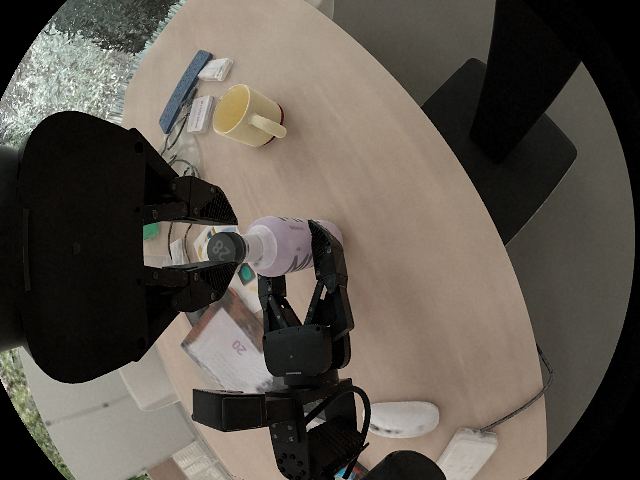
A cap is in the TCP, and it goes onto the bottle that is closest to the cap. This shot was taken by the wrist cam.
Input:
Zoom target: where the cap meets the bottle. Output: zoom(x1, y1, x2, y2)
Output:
zoom(180, 200, 280, 300)
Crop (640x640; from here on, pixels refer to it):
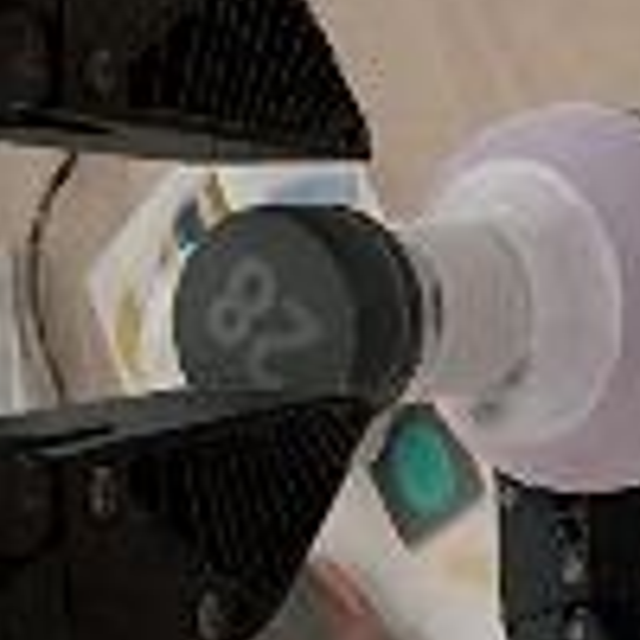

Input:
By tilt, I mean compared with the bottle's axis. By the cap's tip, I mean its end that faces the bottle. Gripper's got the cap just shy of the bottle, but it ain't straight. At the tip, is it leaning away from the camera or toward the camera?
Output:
Away
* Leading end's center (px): [329, 318]
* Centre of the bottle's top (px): [390, 313]
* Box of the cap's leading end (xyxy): [237, 203, 428, 432]
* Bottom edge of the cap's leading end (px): [339, 432]
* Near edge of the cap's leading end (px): [427, 310]
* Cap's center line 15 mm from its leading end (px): [267, 322]
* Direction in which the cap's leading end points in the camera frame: [0.18, 0.00, 0.98]
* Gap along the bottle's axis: 11.0 mm
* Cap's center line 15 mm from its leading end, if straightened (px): [243, 325]
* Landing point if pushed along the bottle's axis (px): [387, 313]
